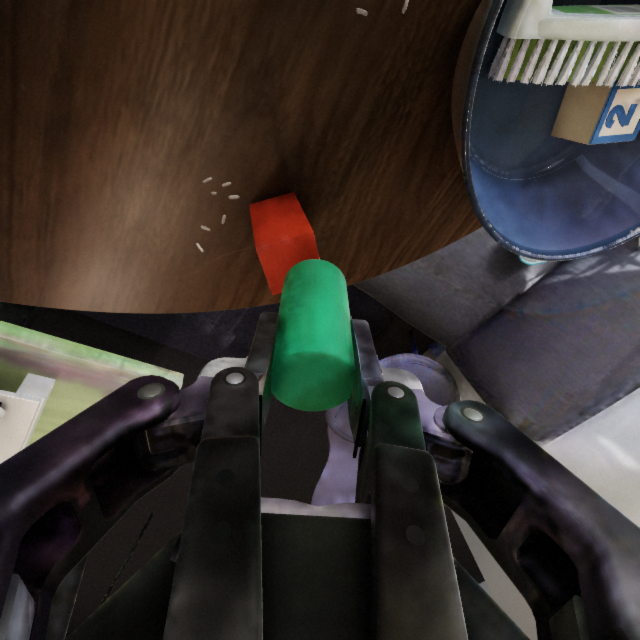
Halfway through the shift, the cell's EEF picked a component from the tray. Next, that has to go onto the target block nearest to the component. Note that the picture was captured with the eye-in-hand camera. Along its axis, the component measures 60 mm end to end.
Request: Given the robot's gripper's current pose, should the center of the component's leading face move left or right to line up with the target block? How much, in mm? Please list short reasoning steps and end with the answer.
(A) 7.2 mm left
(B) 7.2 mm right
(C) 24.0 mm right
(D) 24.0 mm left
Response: Leading end at (314, 286), target block at (291, 265)
Gap along the axis ≈ 18.6 mm
Pushed straight on, it lands at (307, 267)
Its miss has a component of 14.3 px right
Scale that way ≈ 2.0 px/mm
Offset = 14.3 / 2.0 = 7.2 mm
=> A
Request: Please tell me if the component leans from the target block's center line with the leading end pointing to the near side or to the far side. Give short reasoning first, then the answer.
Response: If it were straight, the component would be seen about 34° from end-on
It's seen about 31° from end-on
Its back end leans 34 - 31 = 3° to the near side, so its leading end points to the far side
=> far side
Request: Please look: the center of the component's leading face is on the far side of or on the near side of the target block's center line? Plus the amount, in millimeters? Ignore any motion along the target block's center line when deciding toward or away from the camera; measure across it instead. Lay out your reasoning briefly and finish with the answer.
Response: Leading end at (314, 286), target block at (291, 265)
Gap along the axis ≈ 18.6 mm
Pushed straight on, it lands at (307, 267)
Its miss has a component of 7.1 px to the far side
Scale that way ≈ 1.76 px/mm
Offset = 7.1 / 1.76 = 4.0 mm
=> far side, 4.0 mm
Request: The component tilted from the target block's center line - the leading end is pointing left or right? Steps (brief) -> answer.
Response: Leading end at (314, 286)
50 mm back along its center line: (312, 361)
If it were straight, that would be at (343, 360)
The difference has a component of 28.7 px left
At about 2.89 px/mm, that's 28.7 / 2.89 = 9.9 mm
Its back end leans asin(9.9 / 50) = 11° that way, so its leading end points right
=> right
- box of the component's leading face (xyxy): [283, 258, 346, 311]
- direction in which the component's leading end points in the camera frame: [0.00, -0.60, 0.80]
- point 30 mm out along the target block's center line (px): (301, 298)
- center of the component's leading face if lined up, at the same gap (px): (297, 284)
